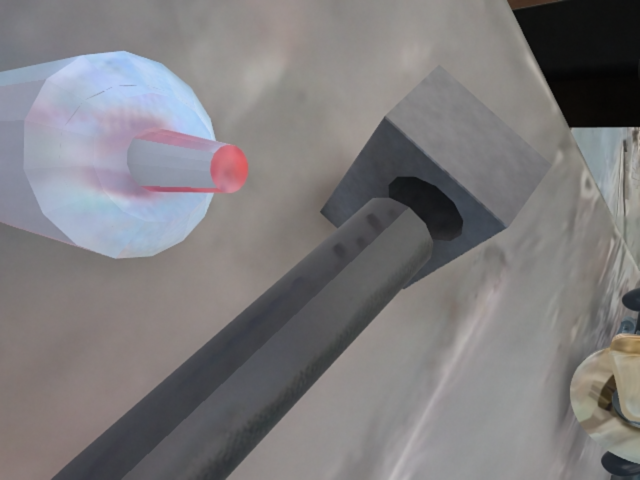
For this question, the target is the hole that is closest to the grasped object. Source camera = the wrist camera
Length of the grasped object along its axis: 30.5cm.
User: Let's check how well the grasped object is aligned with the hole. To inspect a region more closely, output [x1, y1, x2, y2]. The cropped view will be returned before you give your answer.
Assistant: [170, 110, 520, 460]
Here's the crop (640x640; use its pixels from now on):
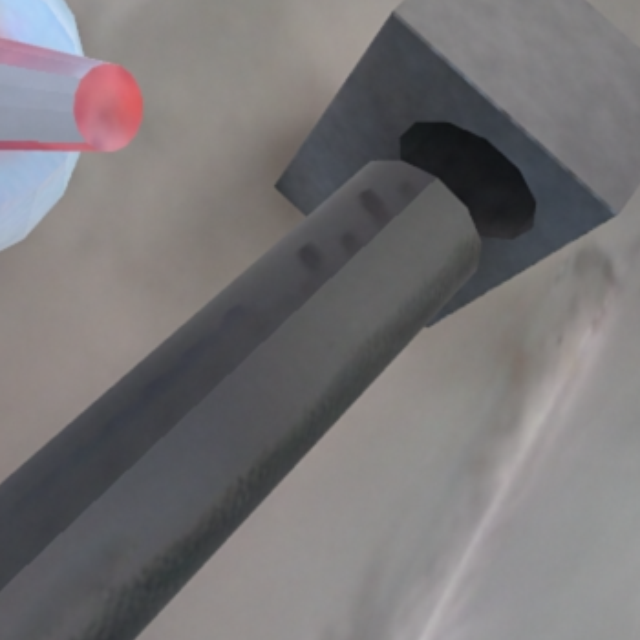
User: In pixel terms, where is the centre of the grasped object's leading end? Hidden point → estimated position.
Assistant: (415, 221)
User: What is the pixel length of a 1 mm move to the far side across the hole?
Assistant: 2.4
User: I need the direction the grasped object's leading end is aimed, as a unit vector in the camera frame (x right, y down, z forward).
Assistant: [0.63, -0.55, 0.55]
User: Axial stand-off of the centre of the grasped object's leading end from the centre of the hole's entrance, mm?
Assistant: 16.9 mm
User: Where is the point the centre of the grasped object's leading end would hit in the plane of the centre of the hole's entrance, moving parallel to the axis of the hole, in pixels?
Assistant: (450, 179)
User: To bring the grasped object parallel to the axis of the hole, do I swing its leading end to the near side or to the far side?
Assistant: Near side
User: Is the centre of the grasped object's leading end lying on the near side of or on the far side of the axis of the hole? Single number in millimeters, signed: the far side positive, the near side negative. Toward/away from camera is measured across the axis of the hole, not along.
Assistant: 3.1
